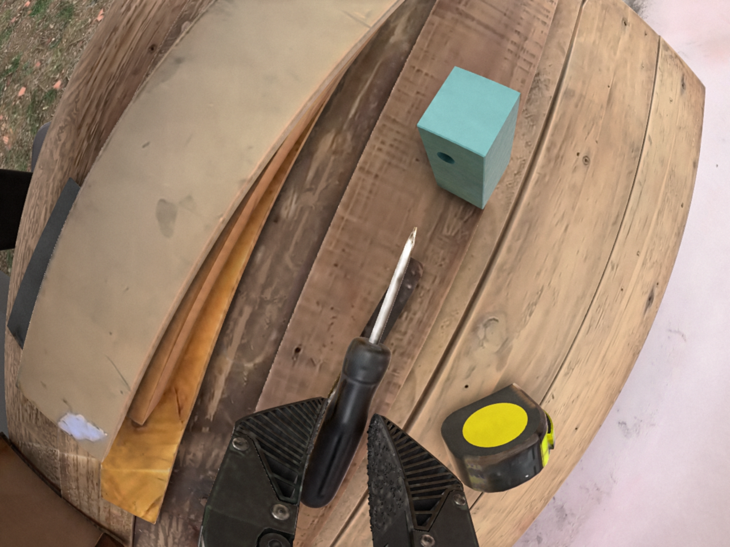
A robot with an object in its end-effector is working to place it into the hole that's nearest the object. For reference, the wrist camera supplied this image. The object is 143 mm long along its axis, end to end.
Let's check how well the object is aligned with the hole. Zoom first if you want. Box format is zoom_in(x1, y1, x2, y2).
zoom_in(330, 110, 510, 290)
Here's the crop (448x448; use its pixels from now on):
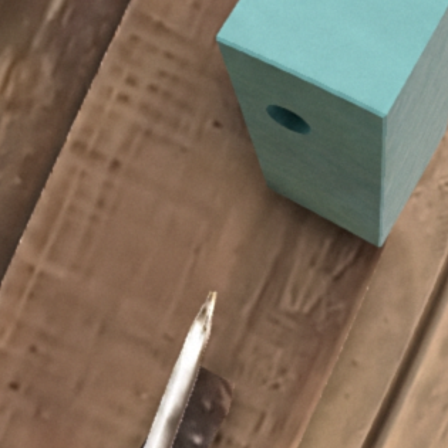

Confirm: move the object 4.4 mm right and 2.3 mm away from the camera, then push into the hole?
Not yet. That move goes the wrong way. Tilt the object's rear end 11° left and 3° away from the camera, pivoting on its leading end. Move the object 4.4 mm left and 2.3 mm away from the camera. Then slide it straight in.
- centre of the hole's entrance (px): (288, 119)
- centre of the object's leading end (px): (213, 291)
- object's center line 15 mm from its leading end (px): (183, 374)
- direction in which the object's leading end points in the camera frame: [0.35, -0.94, -0.01]
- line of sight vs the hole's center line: 72°
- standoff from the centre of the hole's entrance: 34.0 mm
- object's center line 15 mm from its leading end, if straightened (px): (168, 366)
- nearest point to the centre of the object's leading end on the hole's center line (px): (191, 279)
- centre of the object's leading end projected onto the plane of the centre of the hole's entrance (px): (312, 129)
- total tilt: 11°
